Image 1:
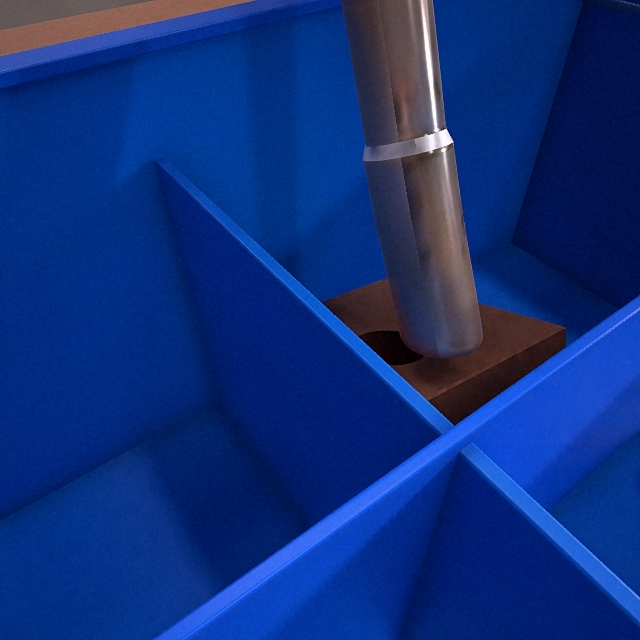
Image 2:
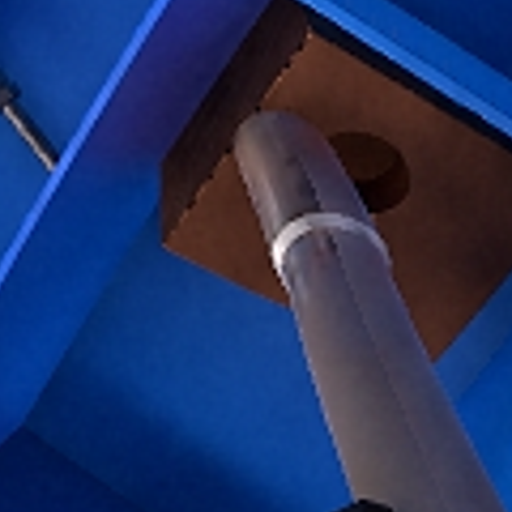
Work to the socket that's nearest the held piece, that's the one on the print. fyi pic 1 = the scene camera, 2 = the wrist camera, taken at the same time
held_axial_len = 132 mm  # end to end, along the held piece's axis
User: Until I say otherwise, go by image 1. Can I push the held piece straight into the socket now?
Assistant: No. Swing the held piece's back end 3.5° to the right, pivoting on its leading end. Shift the held piece 13 mm to the left and 16 mm further from the camera. Then push it straight in.
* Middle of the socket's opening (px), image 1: (387, 346)
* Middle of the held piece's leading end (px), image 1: (441, 343)
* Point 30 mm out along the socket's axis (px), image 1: (372, 239)
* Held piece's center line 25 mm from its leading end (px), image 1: (424, 241)
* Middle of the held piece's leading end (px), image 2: (281, 147)
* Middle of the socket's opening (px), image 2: (360, 173)
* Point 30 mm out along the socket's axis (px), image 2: (388, 246)
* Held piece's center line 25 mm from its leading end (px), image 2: (305, 204)
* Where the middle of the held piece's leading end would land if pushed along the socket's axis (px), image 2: (278, 131)
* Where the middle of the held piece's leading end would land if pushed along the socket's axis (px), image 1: (443, 370)
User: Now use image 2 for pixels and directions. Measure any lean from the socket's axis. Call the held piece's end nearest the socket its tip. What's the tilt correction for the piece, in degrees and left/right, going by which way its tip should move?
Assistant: 3.5° right
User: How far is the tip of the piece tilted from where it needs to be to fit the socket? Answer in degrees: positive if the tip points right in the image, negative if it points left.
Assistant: -3.5°
